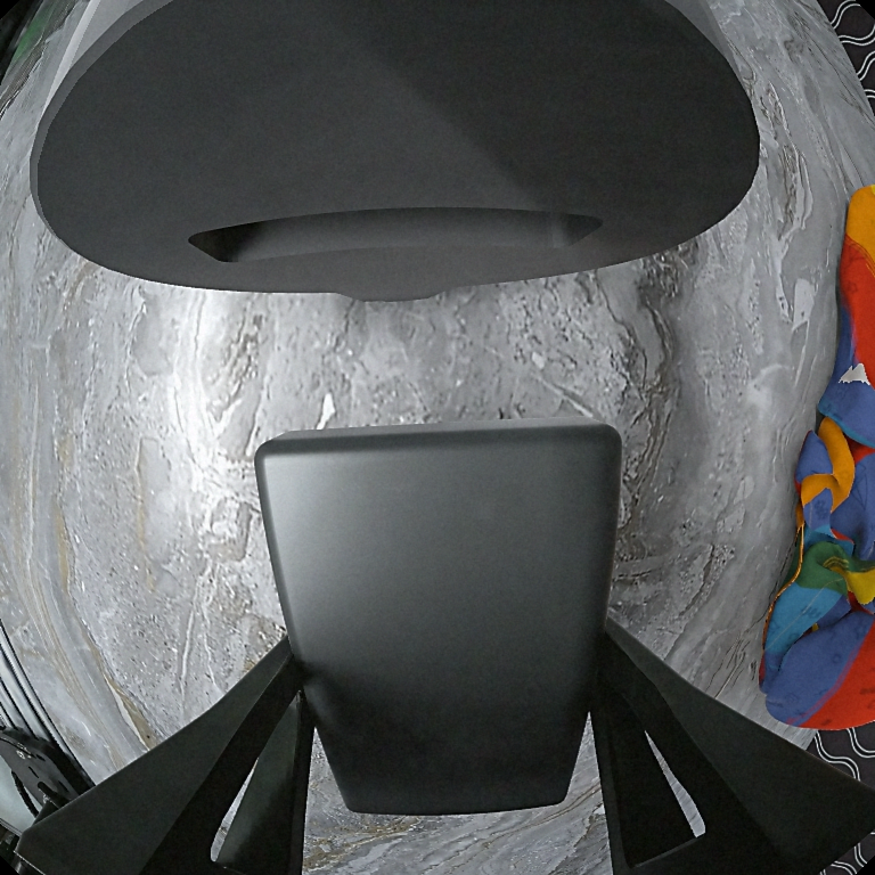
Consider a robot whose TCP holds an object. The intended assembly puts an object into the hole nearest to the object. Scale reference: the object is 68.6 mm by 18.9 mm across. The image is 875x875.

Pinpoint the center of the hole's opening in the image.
(396, 229)
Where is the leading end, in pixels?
(436, 426)
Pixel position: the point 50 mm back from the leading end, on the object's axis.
(447, 646)
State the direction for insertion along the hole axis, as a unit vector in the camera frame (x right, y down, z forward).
[-0.05, -0.99, -0.16]
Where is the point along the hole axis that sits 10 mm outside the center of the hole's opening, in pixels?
(398, 285)
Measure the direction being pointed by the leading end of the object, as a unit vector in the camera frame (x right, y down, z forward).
[-0.05, -0.98, -0.17]
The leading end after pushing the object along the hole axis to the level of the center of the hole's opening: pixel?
(427, 242)
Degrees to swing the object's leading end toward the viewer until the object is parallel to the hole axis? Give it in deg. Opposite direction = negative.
-1
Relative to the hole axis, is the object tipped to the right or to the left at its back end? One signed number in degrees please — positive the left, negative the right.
0
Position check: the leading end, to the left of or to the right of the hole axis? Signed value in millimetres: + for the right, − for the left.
5
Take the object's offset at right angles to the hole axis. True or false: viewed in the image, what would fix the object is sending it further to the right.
False
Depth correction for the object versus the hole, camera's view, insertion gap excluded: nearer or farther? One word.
nearer
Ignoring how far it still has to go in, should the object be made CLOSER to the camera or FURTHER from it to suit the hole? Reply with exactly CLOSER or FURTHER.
CLOSER
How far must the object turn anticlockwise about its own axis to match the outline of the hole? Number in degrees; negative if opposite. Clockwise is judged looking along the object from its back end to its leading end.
-6
